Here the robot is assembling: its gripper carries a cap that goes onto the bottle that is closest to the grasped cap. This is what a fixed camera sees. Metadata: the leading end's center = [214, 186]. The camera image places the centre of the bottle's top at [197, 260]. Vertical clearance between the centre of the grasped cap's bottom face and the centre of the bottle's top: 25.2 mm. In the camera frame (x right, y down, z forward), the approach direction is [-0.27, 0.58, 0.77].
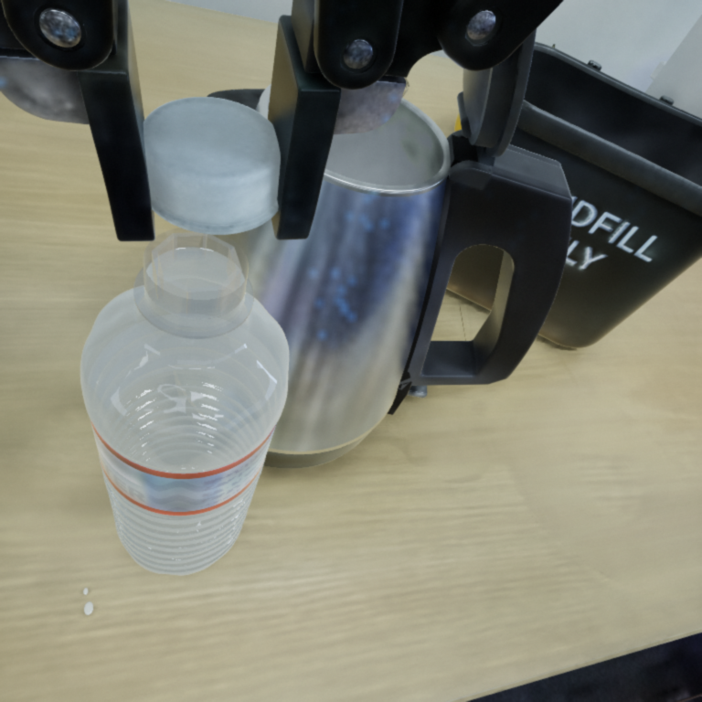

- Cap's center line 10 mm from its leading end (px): [213, 144]
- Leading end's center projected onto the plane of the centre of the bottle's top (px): [207, 270]
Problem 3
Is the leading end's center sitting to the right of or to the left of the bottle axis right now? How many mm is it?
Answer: Right, 2.5 mm
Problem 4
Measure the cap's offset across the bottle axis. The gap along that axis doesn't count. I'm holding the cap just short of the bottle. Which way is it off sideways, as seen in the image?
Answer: Right.
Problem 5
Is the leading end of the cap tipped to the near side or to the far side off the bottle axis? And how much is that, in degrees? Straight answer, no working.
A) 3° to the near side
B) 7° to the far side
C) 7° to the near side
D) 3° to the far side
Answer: D
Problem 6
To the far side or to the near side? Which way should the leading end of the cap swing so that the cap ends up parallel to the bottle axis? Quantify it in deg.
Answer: Near side, 3°
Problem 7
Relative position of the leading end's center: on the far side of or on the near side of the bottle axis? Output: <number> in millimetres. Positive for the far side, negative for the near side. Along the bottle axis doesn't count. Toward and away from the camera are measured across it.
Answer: -3.1
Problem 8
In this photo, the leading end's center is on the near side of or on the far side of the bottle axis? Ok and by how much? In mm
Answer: Near side, 3.1 mm
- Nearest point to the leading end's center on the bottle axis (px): [202, 175]
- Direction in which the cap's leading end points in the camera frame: [-0.20, 0.55, 0.81]
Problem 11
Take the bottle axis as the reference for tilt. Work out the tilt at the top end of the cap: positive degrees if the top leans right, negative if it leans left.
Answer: -5°
